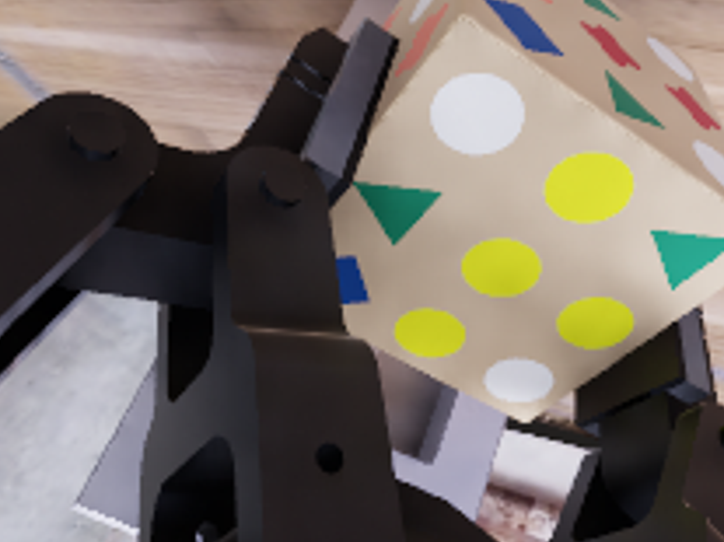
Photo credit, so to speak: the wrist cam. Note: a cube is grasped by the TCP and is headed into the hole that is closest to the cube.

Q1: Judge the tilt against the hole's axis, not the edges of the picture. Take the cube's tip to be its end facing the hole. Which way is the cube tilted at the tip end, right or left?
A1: Left
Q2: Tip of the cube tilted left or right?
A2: Left
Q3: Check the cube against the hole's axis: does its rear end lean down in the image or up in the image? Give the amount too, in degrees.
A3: Up, 22 deg
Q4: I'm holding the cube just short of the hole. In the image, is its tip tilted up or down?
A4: Down
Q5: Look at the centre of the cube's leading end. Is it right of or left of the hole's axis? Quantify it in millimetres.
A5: Right, 0.9 mm
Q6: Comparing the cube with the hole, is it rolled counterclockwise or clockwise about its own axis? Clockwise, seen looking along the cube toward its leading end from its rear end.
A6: Counterclockwise
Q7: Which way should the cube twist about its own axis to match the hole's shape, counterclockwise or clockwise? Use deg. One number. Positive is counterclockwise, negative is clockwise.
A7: -4
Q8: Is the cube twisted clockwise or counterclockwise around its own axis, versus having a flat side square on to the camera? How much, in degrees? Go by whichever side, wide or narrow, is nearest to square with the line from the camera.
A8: Counterclockwise, 23 deg
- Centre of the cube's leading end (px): [413, 253]
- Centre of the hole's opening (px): [368, 309]
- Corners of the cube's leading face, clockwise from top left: [322, 112], [516, 231], [525, 427], [251, 288]
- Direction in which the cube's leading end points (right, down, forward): [-0.56, 0.63, 0.54]
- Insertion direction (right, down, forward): [-0.23, 0.37, 0.90]
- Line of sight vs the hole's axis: 16 deg
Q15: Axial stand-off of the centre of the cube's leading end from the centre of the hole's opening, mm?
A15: Unclear from this far: about 32 to 51 mm. A closer look would help.
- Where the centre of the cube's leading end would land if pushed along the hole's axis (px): [372, 308]
